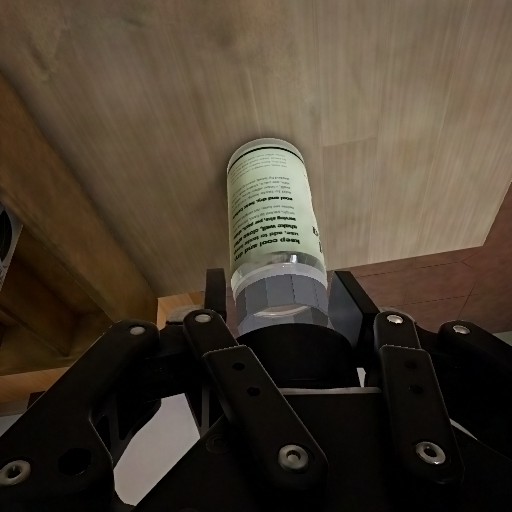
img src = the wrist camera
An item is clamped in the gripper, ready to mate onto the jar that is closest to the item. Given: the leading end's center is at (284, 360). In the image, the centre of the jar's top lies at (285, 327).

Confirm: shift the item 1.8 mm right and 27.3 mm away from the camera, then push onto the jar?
Not yet. Tilt the item's tail end 6° away from the camera, pivoting on its leading end. Then make that move, and push it straight on.
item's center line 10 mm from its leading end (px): (288, 386)
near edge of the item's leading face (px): (279, 323)
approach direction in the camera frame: [-0.08, -0.80, 0.60]
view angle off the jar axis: 63°
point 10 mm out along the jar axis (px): (287, 347)
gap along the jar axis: 26.8 mm
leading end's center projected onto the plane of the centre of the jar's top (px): (276, 296)
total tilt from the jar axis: 6°
